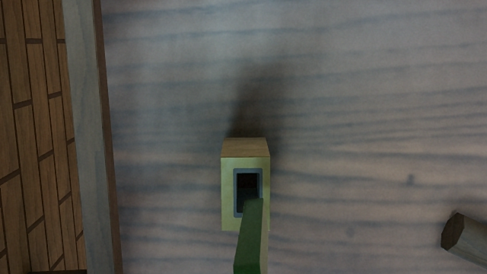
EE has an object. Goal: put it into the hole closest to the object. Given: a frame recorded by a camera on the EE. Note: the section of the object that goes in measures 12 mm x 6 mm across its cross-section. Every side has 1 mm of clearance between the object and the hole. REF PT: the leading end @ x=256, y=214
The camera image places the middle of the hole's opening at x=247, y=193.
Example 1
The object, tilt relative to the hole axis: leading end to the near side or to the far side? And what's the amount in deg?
far side, 1 degree
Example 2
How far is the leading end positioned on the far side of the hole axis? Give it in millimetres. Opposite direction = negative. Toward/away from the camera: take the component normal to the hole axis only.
4
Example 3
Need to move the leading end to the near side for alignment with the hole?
yes
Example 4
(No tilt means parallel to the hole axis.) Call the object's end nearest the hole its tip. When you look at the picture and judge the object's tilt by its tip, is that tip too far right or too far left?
The tip is too far right.
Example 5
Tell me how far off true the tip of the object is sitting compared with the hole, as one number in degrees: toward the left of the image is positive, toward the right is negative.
-3°
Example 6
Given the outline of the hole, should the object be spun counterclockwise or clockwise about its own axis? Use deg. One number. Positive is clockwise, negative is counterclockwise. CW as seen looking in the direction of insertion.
7
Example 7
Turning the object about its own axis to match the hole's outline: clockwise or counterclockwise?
clockwise
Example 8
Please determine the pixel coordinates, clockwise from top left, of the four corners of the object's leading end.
x=245, y=200, x=264, y=198, x=268, y=228, x=249, y=230
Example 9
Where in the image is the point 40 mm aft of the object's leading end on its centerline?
x=252, y=258
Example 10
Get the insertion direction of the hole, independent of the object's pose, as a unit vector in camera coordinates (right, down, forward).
[0.00, -0.16, 0.99]
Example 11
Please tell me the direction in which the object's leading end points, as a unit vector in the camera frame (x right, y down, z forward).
[0.05, -0.14, 0.99]
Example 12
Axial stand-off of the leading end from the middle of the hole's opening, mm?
Can't tell exactly from nearly end-on: probably 0 to 17 mm. A look from the side would settle it.
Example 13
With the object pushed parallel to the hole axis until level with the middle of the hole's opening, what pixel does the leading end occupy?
x=255, y=203
